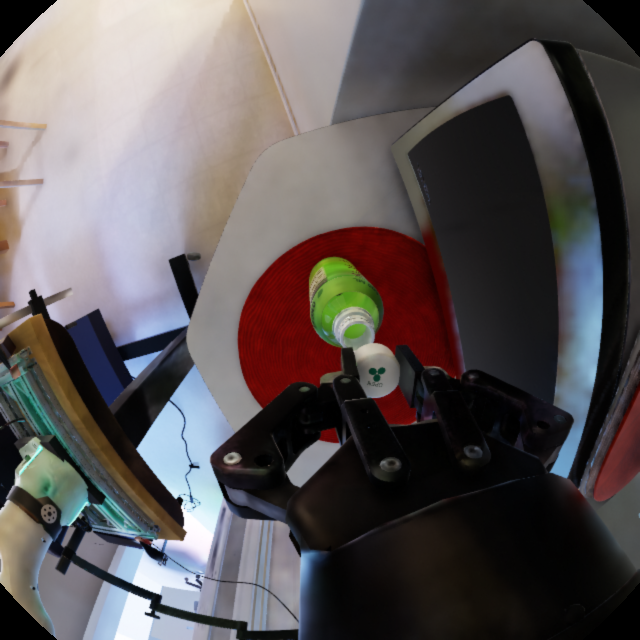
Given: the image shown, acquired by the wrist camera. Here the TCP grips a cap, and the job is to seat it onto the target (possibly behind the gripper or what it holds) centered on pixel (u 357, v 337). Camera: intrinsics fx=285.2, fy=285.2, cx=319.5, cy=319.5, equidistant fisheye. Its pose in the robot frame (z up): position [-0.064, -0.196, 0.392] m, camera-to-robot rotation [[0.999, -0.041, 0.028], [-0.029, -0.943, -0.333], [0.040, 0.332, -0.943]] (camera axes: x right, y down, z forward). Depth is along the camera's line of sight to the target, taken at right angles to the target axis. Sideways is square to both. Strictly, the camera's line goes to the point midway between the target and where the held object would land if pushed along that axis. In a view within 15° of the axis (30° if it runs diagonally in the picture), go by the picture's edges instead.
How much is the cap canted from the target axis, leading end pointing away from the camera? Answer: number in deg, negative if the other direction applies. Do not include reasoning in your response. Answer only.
6

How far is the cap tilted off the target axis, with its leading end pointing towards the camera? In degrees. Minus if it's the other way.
-6

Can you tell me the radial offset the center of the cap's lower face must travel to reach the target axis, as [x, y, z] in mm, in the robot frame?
[-5.0, 7.7, 0.0]

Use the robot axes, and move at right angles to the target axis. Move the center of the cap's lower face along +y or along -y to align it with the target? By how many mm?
+y, 7.7 mm

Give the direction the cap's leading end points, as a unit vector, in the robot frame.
[0.04, -0.09, -1.00]

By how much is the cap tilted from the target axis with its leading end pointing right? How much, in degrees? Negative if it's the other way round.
0

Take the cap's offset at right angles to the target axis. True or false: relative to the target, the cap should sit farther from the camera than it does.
False

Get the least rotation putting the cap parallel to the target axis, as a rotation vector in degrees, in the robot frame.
[5, 2, 0]

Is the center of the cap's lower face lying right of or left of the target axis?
Right

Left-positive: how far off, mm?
-1.7 mm
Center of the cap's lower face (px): [372, 364]
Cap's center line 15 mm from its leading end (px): [376, 375]
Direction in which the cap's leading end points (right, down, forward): [0.00, -0.25, 0.97]
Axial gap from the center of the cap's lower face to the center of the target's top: 27.2 mm
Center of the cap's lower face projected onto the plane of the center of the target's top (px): [364, 346]
